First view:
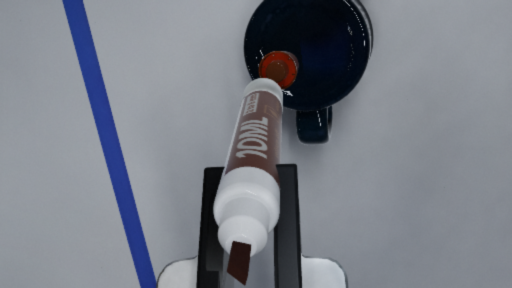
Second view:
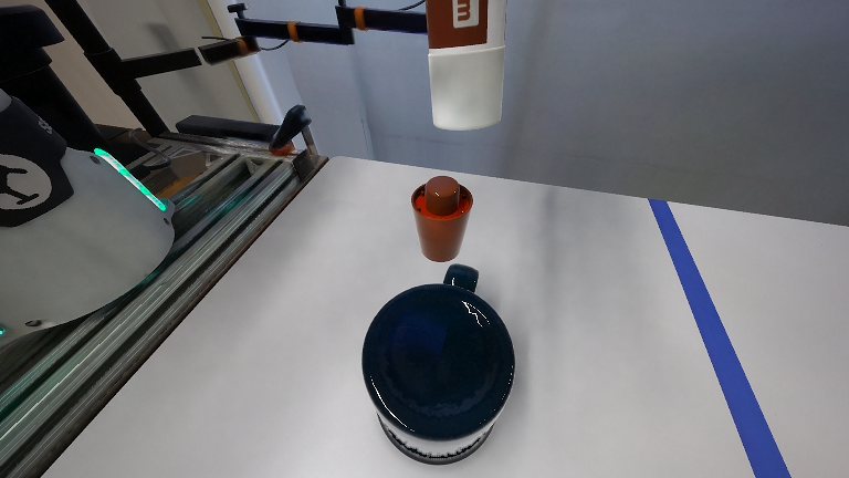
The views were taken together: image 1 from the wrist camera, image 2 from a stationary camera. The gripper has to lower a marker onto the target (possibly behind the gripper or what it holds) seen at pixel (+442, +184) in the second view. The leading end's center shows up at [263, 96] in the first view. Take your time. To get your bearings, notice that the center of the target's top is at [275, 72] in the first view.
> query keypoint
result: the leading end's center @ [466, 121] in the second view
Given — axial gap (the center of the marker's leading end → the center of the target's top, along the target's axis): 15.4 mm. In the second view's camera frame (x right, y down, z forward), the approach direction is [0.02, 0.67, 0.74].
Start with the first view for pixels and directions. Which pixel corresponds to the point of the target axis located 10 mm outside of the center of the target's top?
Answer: [271, 75]
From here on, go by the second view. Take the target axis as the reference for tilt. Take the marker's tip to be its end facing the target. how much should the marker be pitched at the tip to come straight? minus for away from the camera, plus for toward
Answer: -11°
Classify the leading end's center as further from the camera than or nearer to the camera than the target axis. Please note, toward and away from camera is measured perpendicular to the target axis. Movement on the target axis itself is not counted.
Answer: further
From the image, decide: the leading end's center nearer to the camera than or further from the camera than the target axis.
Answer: further
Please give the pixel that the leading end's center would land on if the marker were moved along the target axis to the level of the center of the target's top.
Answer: [462, 170]
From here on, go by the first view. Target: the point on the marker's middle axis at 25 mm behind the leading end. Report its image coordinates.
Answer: [260, 117]
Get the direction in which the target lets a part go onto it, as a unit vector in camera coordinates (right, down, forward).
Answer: [0.22, -0.29, 0.93]
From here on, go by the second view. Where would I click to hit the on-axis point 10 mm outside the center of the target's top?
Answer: [443, 153]
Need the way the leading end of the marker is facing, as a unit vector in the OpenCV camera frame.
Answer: [0.10, 0.80, 0.59]
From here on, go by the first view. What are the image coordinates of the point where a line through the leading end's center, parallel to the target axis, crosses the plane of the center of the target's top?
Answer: [269, 90]
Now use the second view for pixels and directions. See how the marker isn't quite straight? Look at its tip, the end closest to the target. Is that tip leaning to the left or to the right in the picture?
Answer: Right
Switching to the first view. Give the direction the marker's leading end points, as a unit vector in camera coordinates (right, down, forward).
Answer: [0.06, -0.43, 0.90]
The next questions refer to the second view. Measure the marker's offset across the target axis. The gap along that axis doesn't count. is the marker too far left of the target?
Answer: no
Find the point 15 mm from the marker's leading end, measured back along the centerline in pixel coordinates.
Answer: [465, 54]
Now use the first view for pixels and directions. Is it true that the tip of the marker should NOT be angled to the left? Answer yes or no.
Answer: yes
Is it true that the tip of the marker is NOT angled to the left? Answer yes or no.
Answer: no
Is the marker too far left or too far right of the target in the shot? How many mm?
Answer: Left, 3 mm
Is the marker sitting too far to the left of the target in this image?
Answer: Yes
